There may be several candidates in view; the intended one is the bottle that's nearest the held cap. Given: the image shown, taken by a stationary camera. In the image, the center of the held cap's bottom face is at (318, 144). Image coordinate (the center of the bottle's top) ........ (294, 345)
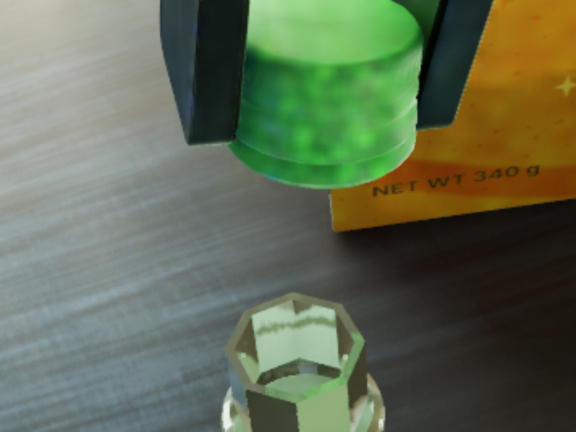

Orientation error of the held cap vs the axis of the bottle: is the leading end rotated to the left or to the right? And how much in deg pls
Left, 7°

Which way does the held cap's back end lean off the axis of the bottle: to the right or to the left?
Right

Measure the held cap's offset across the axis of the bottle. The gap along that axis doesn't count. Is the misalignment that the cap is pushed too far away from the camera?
Yes

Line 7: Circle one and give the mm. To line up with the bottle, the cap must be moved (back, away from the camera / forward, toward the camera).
Forward, toward the camera, 11.0 mm

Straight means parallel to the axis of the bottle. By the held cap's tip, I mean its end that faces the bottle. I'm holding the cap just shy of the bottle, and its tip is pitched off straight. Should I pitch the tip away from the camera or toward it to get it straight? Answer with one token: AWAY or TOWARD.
AWAY
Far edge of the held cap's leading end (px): (310, 100)
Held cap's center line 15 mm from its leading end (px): (323, 44)
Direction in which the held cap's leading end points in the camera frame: [0.00, 0.83, 0.56]
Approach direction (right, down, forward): [0.12, 0.68, 0.72]
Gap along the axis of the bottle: 29.3 mm
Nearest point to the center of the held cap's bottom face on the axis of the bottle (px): (278, 206)
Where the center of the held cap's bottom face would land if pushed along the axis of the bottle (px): (329, 285)
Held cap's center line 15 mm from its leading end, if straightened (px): (311, 58)
